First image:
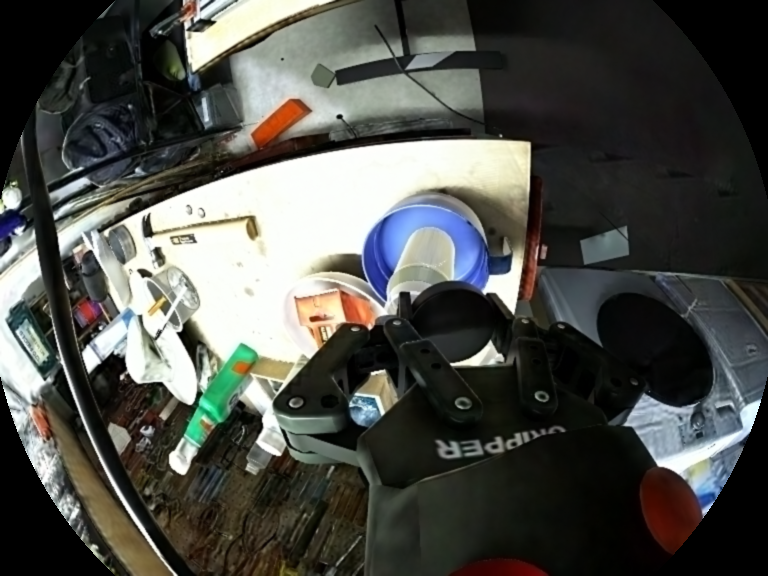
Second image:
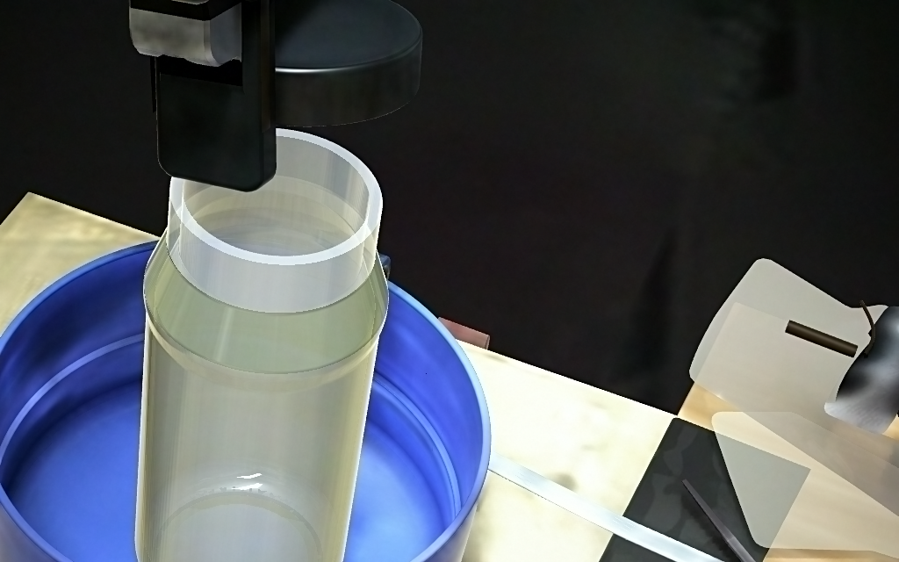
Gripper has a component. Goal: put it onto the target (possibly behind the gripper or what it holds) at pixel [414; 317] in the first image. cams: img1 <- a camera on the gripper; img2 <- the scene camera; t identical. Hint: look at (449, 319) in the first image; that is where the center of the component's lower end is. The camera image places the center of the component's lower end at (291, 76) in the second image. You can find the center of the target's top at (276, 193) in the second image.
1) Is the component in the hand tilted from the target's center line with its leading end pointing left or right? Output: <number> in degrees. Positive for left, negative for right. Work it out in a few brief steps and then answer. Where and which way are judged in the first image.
Leading end at (449, 319)
10 mm back along its center line: (452, 328)
If it were straight, that would be at (448, 330)
The difference has a component of 3.4 px right
At about 1.78 px/mm, that's 3.4 / 1.78 = 1.9 mm
Its back end leans asin(1.9 / 10) = 11° that way, so its leading end points left
So: 11
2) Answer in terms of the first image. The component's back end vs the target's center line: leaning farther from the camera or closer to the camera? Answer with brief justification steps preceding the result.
Leading end at (449, 319)
10 mm back along its center line: (452, 328)
If it were straight, that would be at (448, 330)
The difference has a component of 2.2 px closer to the camera
At about 1.35 px/mm, that's 2.2 / 1.35 = 1.6 mm
Its back end leans asin(1.6 / 10) = 9° that way, so its leading end points farther from the camera
So: closer
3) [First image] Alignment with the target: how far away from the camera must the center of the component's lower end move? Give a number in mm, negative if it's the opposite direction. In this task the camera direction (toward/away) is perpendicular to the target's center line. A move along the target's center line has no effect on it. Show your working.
The first image: leading end at (449, 319), target at (414, 317)
The second image: leading end at (291, 76), target at (276, 193)
Let g be the gap along the axis, d the offset away from the first image's camera, and s the offset to the right in the first image
s ≈ 21.9 mm
In the first image it looks -3.7 mm out along the axis: 0.65 g + 0.76 d - 0.07 s = -3.7
In the second image it looks 23.1 mm out along the axis: 0.77 g - 0.3 d + 0.56 s = 23.1
Solving: g = 9.7 mm, d = -11.2 mm
So: 11.2
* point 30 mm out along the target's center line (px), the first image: (405, 350)
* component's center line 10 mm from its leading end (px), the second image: (293, 27)
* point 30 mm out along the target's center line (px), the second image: (290, 66)
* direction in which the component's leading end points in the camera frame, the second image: [-0.08, 0.89, 0.46]
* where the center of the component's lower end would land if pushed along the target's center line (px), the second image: (287, 115)
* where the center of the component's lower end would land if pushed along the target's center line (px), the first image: (450, 309)
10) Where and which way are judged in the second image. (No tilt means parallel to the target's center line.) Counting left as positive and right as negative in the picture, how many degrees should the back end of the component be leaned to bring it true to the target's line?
-3°
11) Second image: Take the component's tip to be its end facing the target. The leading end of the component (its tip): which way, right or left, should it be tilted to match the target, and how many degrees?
Left, 3°
